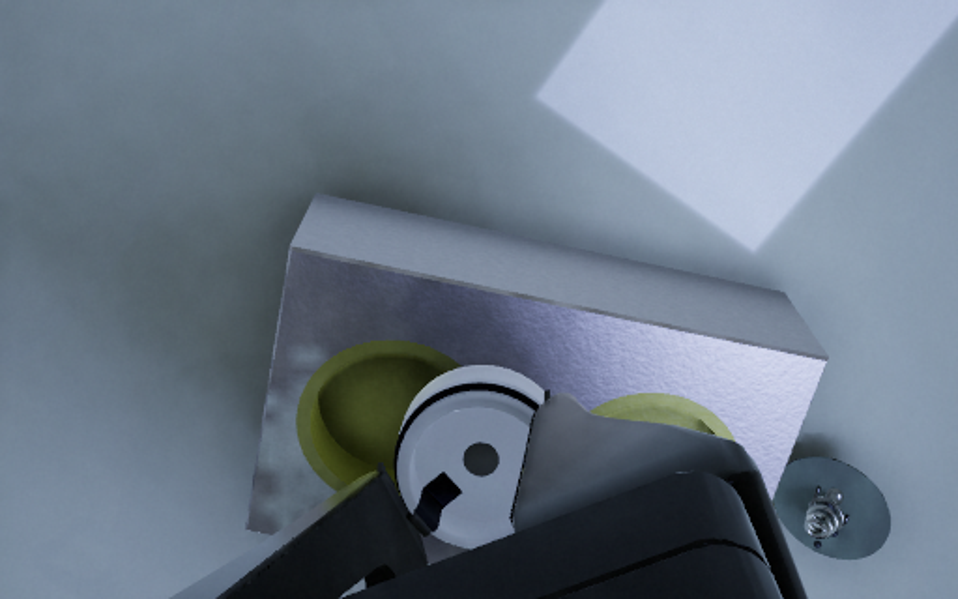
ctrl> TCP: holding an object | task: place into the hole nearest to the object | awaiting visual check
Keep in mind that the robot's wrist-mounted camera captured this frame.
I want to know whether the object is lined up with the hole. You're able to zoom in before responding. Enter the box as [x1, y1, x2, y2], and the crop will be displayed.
[180, 29, 750, 599]
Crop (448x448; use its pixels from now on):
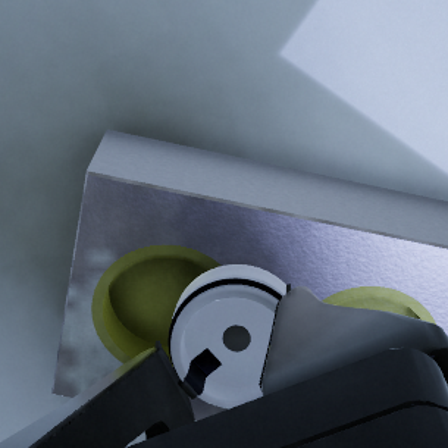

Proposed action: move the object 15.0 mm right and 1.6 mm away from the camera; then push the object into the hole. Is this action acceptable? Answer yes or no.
No. That move goes the wrong way. Swing the object's back end 3° right and 10° away from the camera, pivoting on its leading end. Move the object 15.0 mm left and 1.6 mm away from the camera. Then push it straight in.
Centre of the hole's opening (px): [168, 313]
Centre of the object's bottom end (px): [238, 325]
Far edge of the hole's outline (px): [164, 368]
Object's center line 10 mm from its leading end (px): [235, 344]
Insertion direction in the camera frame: [0.01, -0.40, 0.92]
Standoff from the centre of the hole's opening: 5.4 mm
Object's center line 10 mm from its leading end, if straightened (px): [238, 352]
